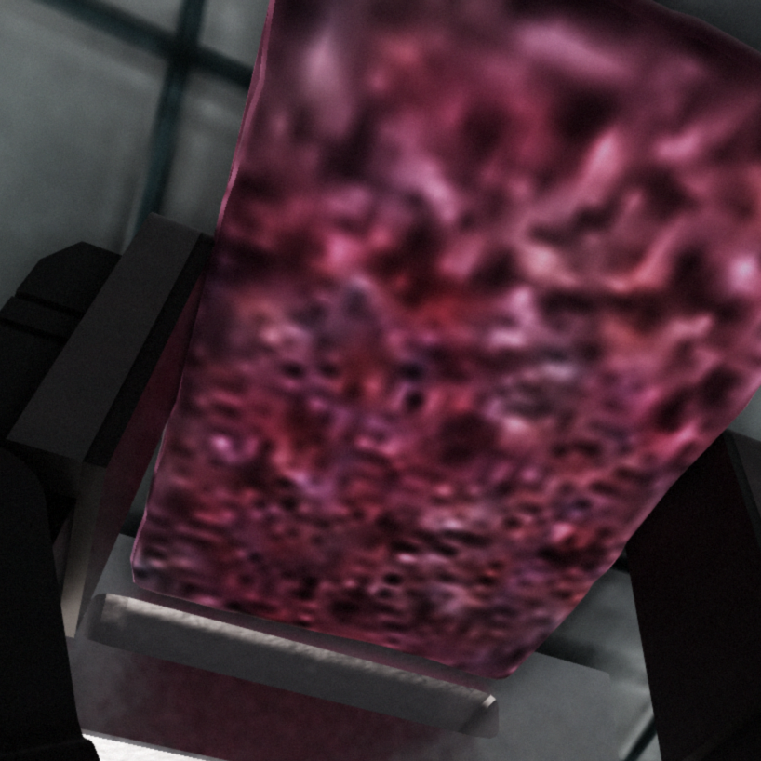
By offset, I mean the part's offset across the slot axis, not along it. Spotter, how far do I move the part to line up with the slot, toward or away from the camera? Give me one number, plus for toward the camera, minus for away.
+6.6 mm

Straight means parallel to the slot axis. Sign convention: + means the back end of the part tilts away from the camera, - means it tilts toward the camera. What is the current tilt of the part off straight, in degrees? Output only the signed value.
+2

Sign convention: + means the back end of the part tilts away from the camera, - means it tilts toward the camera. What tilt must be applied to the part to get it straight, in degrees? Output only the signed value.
-2
